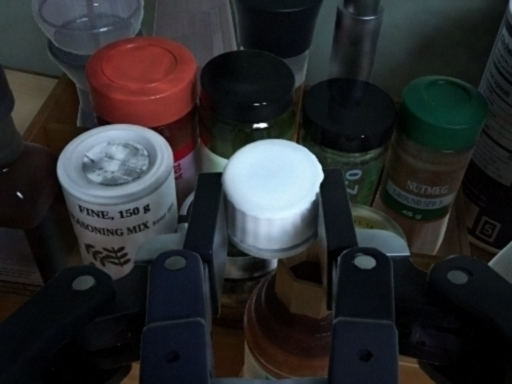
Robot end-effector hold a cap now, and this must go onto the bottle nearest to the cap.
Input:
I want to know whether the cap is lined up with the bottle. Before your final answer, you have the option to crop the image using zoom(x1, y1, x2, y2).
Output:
zoom(110, 50, 410, 350)
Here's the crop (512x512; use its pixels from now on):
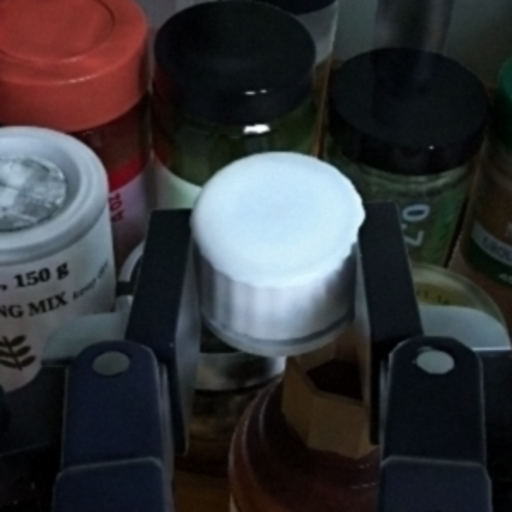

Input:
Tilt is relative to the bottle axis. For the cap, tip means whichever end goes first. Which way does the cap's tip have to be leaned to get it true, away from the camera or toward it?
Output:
Toward

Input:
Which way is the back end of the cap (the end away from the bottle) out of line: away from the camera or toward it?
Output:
Toward it

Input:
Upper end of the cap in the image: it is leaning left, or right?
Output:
left

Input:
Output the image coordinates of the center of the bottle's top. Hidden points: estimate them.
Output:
(352, 351)

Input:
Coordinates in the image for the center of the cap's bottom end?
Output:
(278, 283)

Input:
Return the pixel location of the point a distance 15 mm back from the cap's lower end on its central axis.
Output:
(276, 229)

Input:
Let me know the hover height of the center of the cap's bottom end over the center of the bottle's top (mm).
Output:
16.5 mm

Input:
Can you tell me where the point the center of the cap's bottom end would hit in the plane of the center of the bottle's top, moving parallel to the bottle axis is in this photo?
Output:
(274, 342)
